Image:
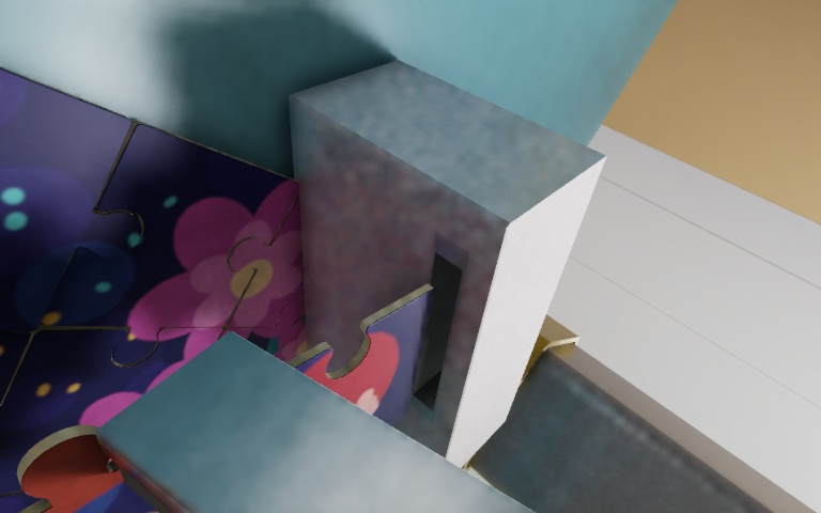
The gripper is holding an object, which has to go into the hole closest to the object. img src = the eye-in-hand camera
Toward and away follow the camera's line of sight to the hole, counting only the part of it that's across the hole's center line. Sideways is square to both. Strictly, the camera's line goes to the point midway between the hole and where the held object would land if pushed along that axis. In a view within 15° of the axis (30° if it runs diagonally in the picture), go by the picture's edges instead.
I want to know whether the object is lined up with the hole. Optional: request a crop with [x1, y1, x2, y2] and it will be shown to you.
[270, 210, 540, 480]
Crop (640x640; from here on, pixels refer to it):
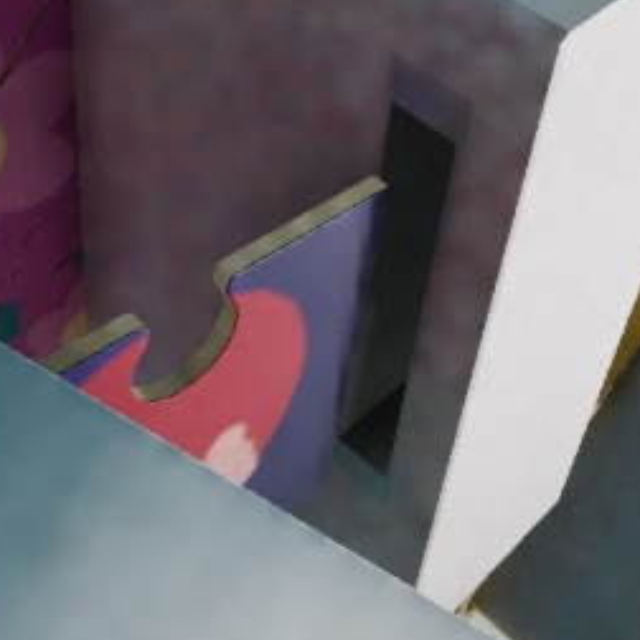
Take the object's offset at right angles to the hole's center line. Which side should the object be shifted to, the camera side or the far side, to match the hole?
The camera side, 3.6 mm.
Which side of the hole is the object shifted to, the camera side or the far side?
The far side, 3.6 mm.
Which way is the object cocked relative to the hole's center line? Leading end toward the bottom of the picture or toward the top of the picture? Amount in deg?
5° down
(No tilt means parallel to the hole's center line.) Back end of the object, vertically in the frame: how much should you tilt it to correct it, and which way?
5°, down
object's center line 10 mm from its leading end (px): [272, 395]
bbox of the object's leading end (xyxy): [314, 173, 393, 481]
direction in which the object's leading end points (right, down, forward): [0.73, -0.37, 0.58]
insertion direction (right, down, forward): [0.68, -0.44, 0.58]
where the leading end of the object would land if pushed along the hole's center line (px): [373, 325]
